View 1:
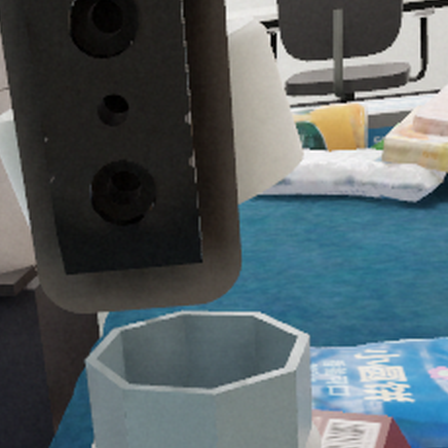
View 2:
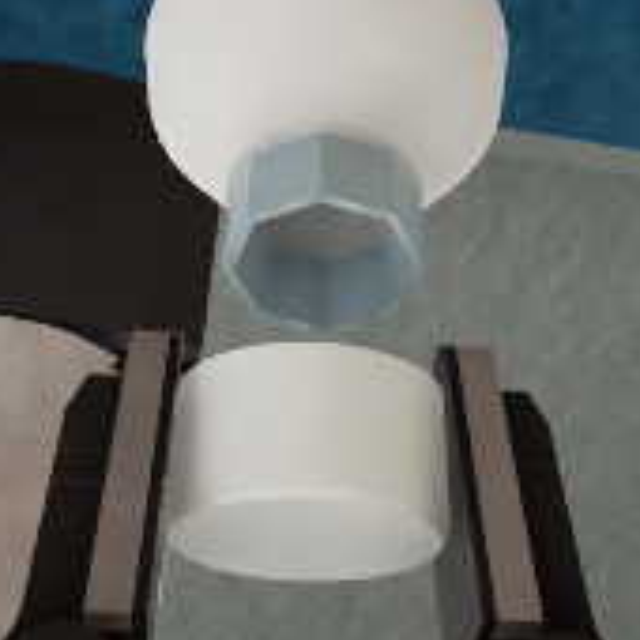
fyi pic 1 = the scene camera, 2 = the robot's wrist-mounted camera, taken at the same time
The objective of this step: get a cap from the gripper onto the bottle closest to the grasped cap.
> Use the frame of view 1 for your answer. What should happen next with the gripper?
Swing the cap's tail end 14° to the right, pivoting on its leading end. Move the cap 3 mm to the right and 2 mm toward the viewer. Then guide it straight on.
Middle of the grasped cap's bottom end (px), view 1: (165, 197)
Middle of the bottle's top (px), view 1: (196, 347)
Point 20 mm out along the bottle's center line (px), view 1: (185, 205)
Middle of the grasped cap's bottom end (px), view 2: (310, 400)
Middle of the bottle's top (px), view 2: (324, 268)
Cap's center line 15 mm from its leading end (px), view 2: (306, 521)
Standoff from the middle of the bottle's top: 21 mm
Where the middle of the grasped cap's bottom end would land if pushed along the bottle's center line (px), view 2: (312, 279)
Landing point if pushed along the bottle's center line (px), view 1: (177, 344)

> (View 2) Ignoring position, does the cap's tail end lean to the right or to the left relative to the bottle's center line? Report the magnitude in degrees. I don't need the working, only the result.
Left, 1°

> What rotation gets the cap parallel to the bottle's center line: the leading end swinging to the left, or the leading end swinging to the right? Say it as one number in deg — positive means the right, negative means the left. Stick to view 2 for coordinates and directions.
-1
